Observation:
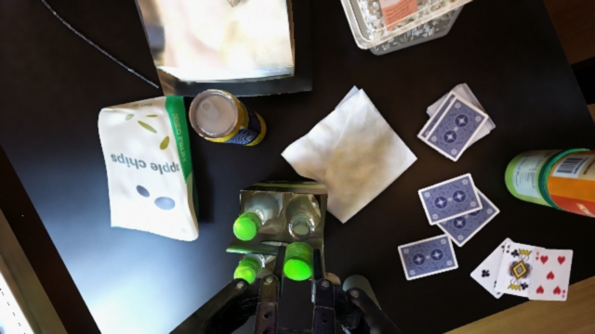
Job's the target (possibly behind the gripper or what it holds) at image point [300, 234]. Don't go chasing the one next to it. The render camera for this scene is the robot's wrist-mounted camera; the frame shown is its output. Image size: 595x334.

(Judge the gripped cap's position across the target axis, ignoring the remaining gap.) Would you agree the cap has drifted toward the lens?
No

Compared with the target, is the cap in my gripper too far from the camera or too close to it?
It's too far from the camera.

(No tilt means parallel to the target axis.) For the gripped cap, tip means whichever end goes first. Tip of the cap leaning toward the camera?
Yes
